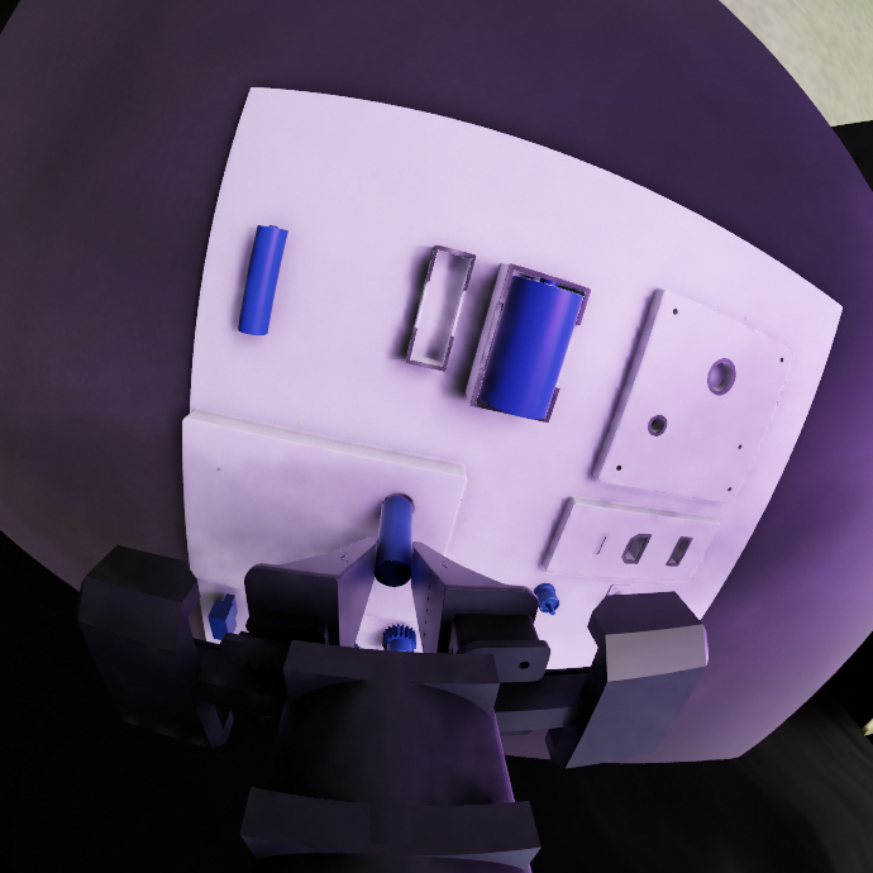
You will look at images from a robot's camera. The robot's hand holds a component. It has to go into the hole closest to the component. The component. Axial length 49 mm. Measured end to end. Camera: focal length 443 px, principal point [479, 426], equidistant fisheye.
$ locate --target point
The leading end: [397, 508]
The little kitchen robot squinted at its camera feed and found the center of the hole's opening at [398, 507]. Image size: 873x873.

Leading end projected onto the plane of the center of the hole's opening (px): [397, 506]
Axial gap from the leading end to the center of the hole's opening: 1.7 mm
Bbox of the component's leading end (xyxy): [381, 495, 412, 520]
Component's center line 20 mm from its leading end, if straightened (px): [396, 530]
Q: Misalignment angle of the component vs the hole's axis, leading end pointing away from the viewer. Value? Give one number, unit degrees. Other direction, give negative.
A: -4
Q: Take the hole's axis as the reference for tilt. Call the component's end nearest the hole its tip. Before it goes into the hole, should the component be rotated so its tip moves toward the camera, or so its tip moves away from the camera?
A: It should be rotated so its tip moves away from the camera.
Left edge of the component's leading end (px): [381, 507]
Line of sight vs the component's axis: 35°
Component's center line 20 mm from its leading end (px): [395, 532]
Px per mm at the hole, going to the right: 2.0
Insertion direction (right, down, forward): [-0.14, -0.36, 0.92]
